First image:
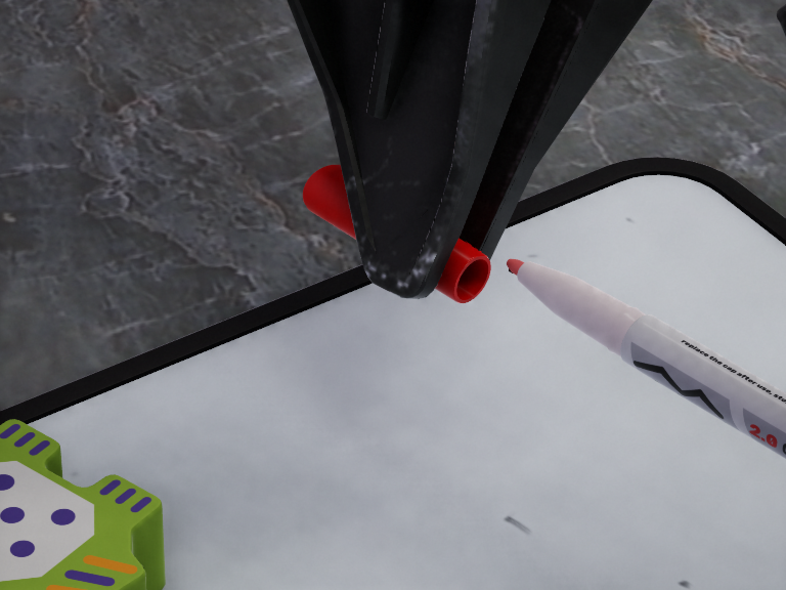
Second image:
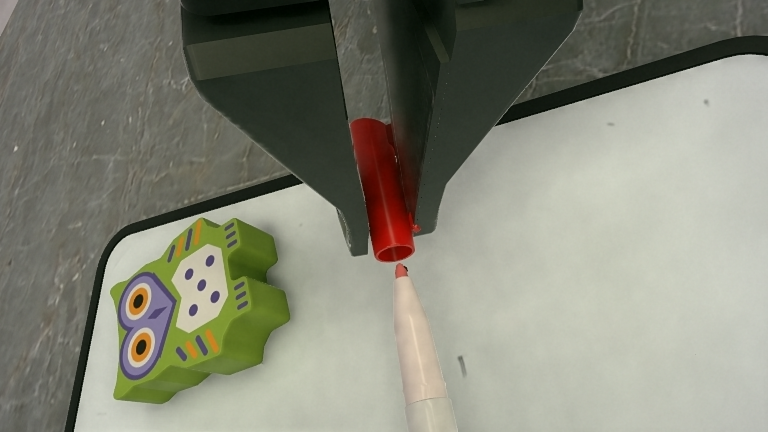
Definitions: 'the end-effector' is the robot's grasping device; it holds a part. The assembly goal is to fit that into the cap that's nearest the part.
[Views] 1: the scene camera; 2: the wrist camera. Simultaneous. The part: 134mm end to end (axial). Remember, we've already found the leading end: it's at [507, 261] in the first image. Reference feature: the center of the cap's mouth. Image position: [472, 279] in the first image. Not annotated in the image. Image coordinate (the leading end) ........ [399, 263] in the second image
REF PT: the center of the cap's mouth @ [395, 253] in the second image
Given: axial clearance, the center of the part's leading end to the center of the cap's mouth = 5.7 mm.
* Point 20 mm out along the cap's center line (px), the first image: [549, 328]
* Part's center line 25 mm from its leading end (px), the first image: [606, 320]
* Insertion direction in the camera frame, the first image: [-0.71, -0.46, 0.54]
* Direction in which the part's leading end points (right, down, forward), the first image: [-0.71, -0.44, 0.55]
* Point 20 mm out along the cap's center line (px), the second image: [411, 329]
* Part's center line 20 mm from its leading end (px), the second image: [415, 345]
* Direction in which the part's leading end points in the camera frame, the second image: [-0.17, -0.86, 0.49]
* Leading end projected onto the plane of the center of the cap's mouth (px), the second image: [395, 242]
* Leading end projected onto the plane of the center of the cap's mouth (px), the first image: [485, 248]
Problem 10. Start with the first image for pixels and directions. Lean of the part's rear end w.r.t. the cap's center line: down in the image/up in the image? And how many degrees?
1 degree up
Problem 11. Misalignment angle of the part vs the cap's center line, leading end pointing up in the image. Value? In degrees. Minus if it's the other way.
-1
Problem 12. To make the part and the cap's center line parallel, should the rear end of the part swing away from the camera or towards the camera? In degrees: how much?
1 degree away
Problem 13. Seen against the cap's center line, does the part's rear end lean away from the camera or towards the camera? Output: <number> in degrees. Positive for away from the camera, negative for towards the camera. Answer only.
-1
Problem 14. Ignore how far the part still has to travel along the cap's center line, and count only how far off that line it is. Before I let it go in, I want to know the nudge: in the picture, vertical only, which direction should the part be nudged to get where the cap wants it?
Down
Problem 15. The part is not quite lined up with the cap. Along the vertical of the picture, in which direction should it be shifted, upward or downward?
Downward
